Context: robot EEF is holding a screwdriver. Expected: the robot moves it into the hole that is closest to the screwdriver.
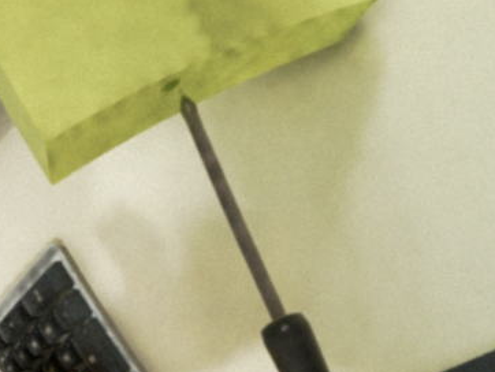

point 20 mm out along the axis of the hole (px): [212, 146]
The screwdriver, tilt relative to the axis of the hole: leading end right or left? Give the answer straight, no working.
right
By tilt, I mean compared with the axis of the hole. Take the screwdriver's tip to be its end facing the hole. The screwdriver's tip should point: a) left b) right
a
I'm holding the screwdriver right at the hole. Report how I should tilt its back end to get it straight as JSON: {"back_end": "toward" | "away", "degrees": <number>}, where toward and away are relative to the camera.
{"back_end": "away", "degrees": 8}
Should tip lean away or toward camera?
toward
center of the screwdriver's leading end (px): [179, 87]
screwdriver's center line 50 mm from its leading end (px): [255, 264]
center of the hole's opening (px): [170, 85]
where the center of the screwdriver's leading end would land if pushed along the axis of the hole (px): [176, 82]
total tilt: 13 degrees
